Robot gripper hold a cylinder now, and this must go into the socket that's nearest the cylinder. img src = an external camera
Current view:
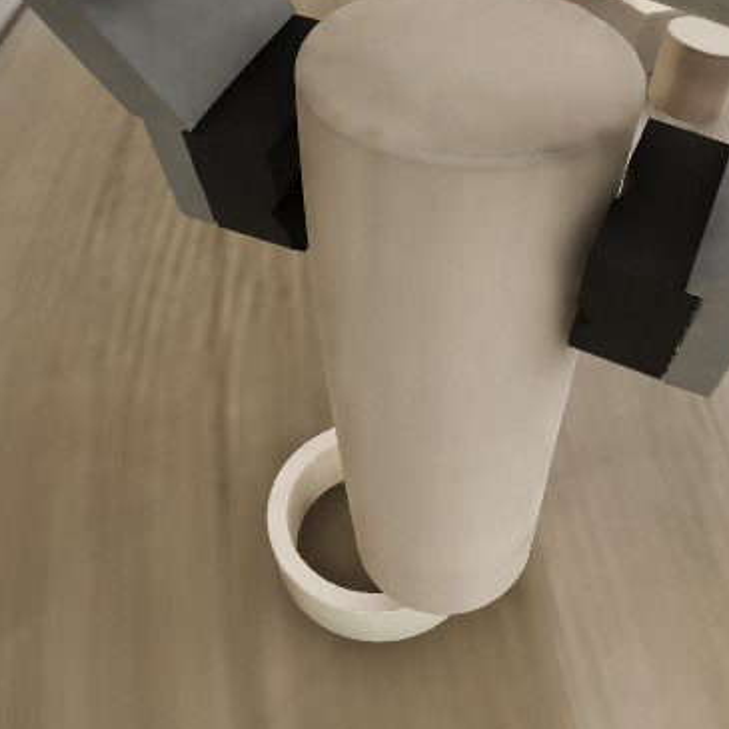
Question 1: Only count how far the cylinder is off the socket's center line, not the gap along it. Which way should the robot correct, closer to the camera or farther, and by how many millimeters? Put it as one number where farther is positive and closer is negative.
+9.0 mm
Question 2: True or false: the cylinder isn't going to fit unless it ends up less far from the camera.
False
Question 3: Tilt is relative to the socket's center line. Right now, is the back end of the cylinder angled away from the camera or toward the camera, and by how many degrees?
Toward the camera, 2 degrees
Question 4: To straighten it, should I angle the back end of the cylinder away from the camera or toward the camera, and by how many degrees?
Away from the camera, 2 degrees
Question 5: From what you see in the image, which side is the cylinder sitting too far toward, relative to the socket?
The right
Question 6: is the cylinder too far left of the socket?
no
